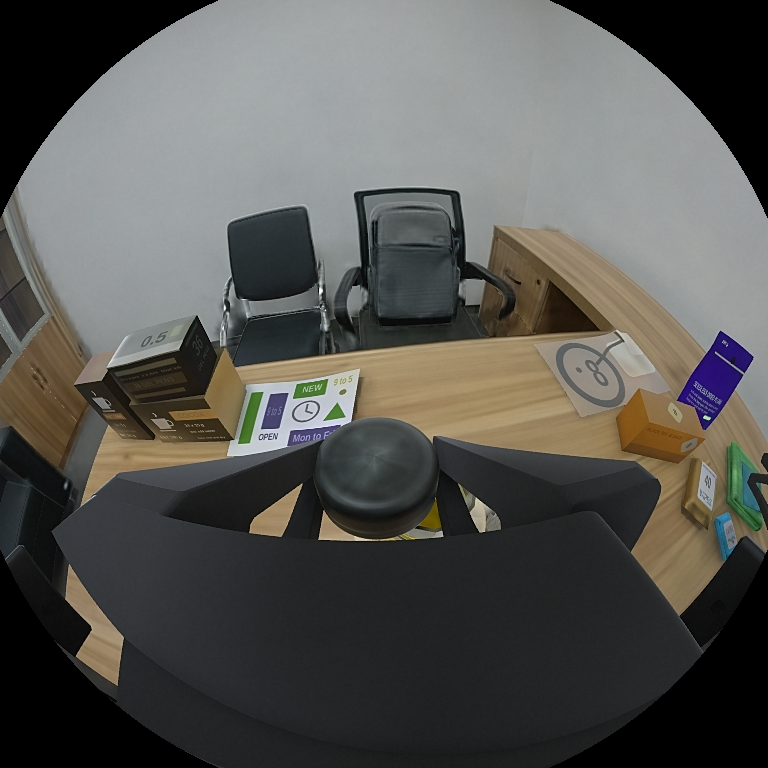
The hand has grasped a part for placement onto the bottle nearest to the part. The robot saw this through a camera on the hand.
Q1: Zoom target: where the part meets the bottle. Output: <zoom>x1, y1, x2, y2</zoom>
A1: <zoom>200, 350, 530, 680</zoom>
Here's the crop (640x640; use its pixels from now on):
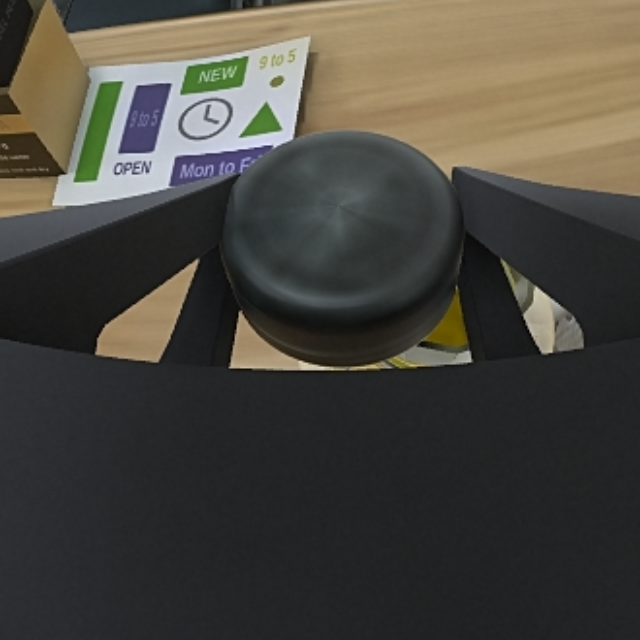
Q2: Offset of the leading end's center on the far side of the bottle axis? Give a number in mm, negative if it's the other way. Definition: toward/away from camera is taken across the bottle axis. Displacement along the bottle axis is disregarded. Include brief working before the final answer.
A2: Leading end at (344, 266), bottle at (449, 266)
Gap along the axis ≈ 6.3 mm
Pushed straight on, it lands at (346, 278)
Its miss has a component of 21.8 px towards the camera
Scale that way ≈ 4.66 px/mm
Offset = 21.8 / 4.66 = 4.7 mm
Answer: -4.7
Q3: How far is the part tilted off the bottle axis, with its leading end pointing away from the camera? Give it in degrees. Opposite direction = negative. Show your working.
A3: If it were straight, the part would be seen about 22° from end-on
It's seen about 33° from end-on
Its top leans 33 - 22 = 11° away from the camera, so its leading end points towards the camera
Answer: -11
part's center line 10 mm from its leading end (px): (341, 235)
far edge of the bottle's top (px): (453, 189)
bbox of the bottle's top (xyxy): [360, 190, 537, 353]
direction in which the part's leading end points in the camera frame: [0.04, 0.81, 0.59]
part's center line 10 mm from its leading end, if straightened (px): (342, 245)
